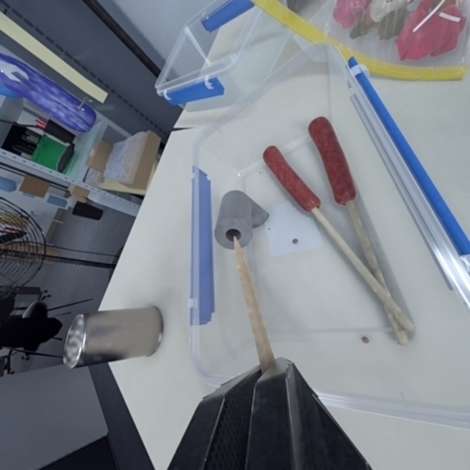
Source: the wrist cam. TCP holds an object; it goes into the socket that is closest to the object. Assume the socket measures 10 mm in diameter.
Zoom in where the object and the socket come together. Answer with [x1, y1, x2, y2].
[190, 190, 290, 290]
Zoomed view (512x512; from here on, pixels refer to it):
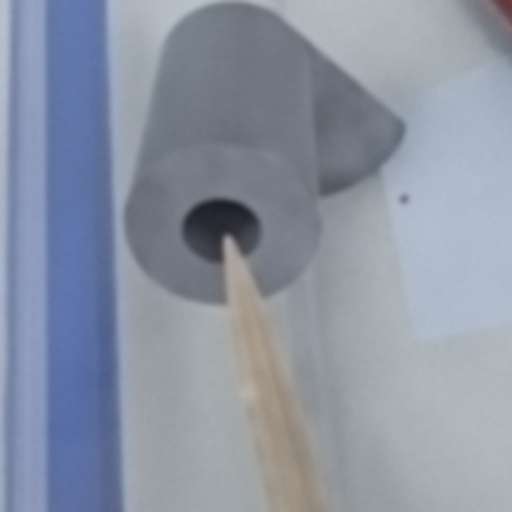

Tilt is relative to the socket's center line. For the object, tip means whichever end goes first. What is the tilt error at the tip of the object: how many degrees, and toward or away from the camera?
3.5° toward the camera

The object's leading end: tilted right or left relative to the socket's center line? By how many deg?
left, 12.0°

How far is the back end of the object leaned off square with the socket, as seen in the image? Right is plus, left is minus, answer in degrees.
12.0°

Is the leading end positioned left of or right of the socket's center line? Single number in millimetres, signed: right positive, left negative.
0.7

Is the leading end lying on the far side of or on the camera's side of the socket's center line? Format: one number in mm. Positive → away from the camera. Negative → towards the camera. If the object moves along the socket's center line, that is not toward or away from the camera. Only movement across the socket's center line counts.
-4.7

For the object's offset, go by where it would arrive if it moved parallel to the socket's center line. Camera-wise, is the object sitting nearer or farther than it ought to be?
nearer

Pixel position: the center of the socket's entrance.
(221, 231)

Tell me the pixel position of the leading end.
(227, 235)

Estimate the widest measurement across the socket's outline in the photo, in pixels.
81 px

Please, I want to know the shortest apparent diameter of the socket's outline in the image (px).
65 px

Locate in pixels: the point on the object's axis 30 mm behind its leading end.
(282, 446)

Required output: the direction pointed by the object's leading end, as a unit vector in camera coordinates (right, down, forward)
[-0.17, -0.63, 0.76]

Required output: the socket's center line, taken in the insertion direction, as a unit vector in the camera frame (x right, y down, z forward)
[0.03, -0.58, 0.81]

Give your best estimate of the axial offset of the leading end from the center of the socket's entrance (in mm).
7.1 mm

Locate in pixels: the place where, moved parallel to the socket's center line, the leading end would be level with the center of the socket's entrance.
(229, 200)
